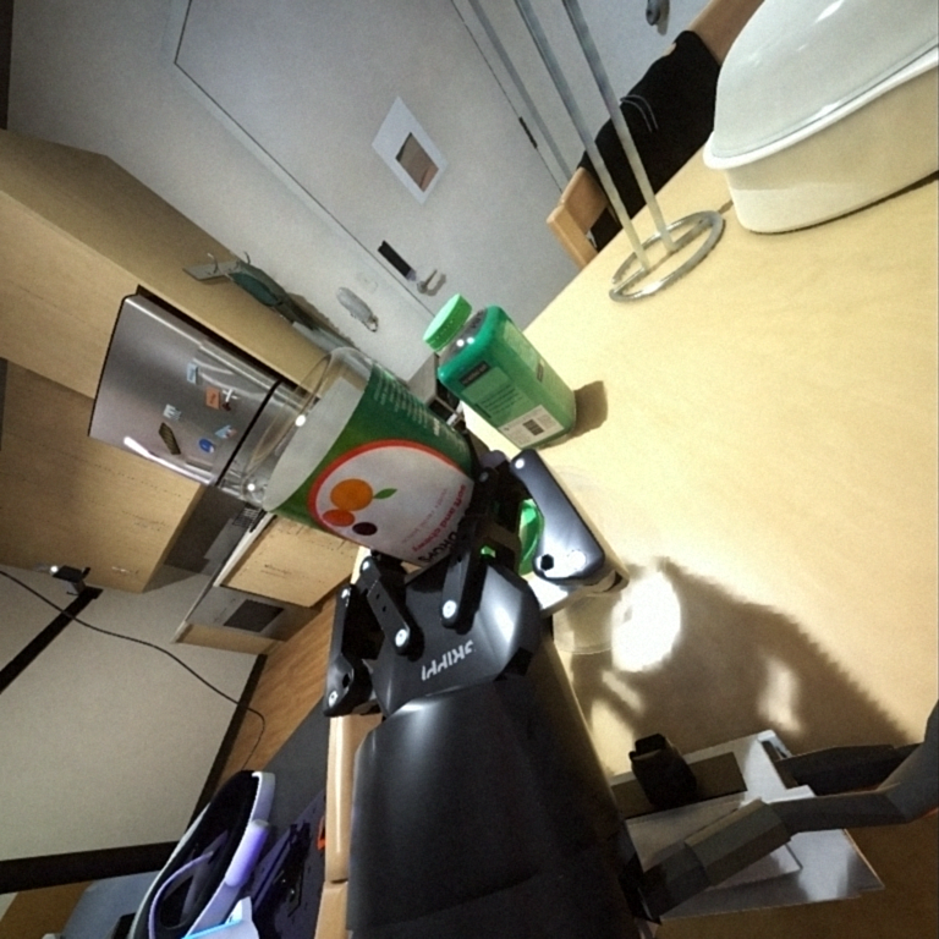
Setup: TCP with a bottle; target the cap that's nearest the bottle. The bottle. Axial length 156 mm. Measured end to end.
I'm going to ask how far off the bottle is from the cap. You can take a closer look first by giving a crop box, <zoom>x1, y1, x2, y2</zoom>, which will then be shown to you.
<zoom>200, 340, 570, 710</zoom>
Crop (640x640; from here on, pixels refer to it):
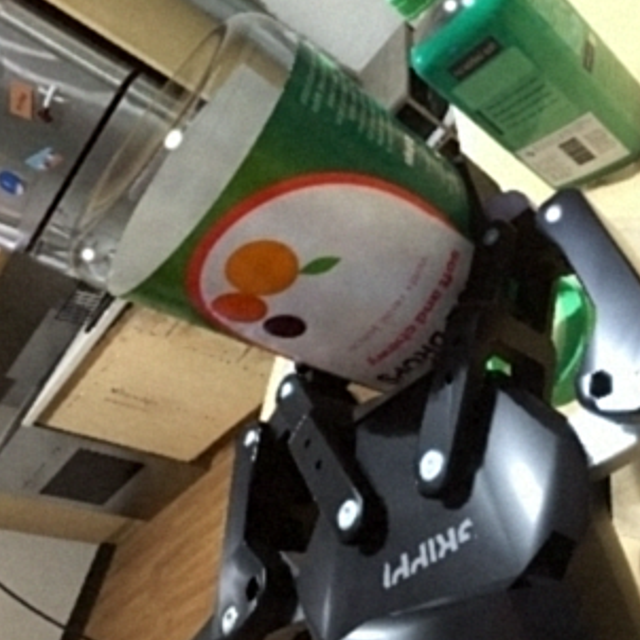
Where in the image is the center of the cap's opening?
x=534, y=332
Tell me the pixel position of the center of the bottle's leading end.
x=515, y=338
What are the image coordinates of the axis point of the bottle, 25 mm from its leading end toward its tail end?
x=480, y=317
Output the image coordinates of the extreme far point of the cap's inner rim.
x=500, y=314
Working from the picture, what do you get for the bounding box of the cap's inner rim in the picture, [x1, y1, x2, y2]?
[490, 278, 584, 393]
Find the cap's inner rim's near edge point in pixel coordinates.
x=575, y=356
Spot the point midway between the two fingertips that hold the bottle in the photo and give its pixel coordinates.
x=391, y=224
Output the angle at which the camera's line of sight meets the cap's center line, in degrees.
47
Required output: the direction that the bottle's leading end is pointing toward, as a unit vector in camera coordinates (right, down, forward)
[0.64, 0.48, 0.61]
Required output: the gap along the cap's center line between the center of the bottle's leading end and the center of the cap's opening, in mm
11.4
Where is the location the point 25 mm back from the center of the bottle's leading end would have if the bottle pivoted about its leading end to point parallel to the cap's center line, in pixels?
x=475, y=315
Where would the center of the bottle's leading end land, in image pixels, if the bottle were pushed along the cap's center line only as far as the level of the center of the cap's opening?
x=532, y=347
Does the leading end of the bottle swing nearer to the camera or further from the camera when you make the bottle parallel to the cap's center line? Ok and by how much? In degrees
8° nearer
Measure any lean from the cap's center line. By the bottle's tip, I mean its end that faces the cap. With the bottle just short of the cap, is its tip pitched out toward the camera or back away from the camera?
Back away from the camera
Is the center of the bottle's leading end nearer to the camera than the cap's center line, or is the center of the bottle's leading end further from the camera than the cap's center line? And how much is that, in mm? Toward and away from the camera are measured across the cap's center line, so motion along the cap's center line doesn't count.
3.8 mm nearer
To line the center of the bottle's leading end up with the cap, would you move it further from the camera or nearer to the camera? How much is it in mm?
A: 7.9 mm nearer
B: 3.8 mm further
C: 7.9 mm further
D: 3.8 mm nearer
B
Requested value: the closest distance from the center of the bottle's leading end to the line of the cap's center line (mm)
7.1
